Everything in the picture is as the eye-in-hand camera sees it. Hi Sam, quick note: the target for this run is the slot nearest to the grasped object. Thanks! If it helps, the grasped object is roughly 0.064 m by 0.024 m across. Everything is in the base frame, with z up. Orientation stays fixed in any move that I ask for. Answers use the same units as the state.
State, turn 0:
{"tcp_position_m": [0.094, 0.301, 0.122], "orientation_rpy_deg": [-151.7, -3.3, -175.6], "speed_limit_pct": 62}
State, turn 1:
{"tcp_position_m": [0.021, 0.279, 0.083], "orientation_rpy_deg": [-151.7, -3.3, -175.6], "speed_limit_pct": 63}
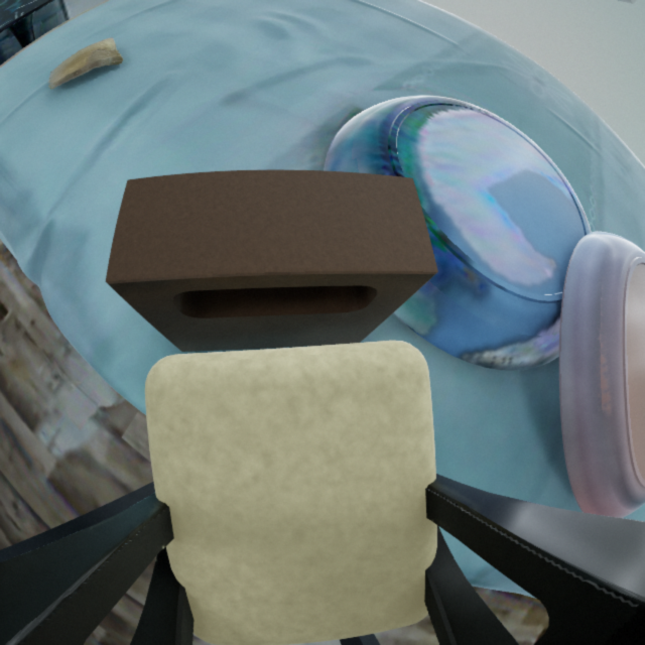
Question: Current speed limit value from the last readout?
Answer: 63%
